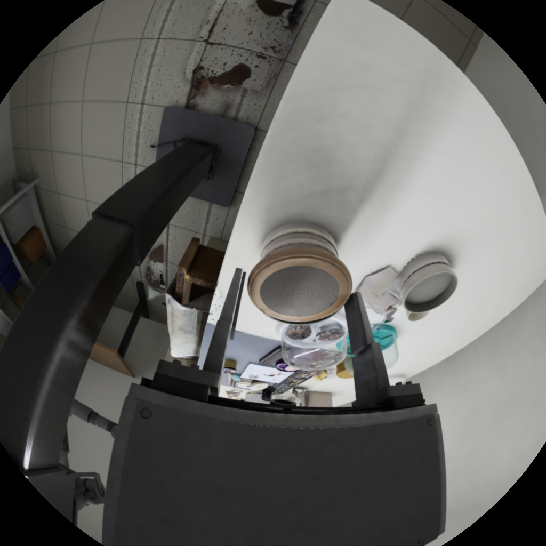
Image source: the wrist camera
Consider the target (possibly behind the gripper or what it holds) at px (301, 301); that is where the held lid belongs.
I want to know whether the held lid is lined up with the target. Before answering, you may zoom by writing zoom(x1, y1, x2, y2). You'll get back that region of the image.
zoom(200, 150, 420, 370)
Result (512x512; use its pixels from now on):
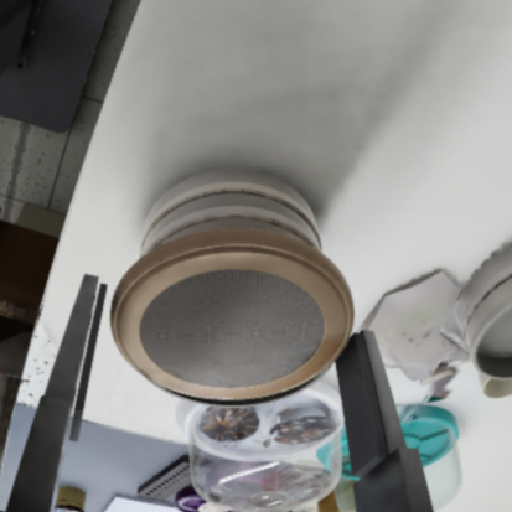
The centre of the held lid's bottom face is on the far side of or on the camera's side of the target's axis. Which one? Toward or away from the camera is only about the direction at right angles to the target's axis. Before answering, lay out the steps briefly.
Leading end at (232, 322), target at (235, 353)
Gap along the axis ≈ 0.9 mm
Pushed straight on, it lands at (232, 320)
Its miss has a component of 32.9 px towards the camera
Scale that way ≈ 2.04 px/mm
Offset = 32.9 / 2.04 = 16.1 mm
Answer: Camera's side
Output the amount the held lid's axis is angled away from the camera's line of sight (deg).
49
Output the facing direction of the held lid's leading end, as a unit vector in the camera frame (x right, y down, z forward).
[0.05, -0.71, 0.70]
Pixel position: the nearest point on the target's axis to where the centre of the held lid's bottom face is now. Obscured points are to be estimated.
(235, 355)
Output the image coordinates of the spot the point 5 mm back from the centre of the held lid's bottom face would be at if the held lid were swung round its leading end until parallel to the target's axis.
(232, 336)
